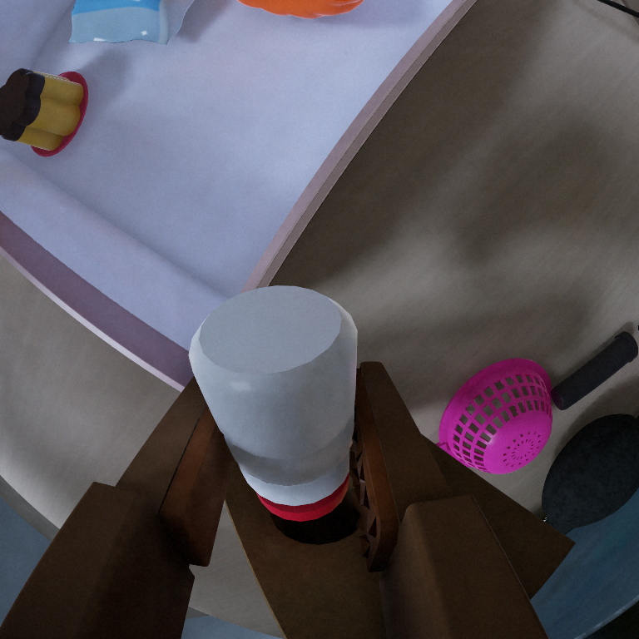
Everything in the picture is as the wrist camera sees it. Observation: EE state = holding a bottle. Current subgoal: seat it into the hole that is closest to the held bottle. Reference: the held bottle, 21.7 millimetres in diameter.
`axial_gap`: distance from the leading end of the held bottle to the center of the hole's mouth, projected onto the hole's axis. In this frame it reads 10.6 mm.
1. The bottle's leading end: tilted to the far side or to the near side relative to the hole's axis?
far side
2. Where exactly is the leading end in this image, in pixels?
(302, 479)
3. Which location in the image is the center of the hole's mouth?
(319, 503)
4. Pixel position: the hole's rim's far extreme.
(313, 470)
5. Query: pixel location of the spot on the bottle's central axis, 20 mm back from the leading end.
(290, 431)
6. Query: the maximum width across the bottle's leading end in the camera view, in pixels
93
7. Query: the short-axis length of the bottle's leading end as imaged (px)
80
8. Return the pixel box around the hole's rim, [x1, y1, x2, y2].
[269, 469, 368, 544]
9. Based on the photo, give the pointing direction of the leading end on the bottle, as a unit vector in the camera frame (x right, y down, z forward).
[0.05, 0.80, 0.59]
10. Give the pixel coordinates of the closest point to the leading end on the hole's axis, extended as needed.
(315, 475)
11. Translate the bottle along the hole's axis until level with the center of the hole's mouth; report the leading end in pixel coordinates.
(306, 507)
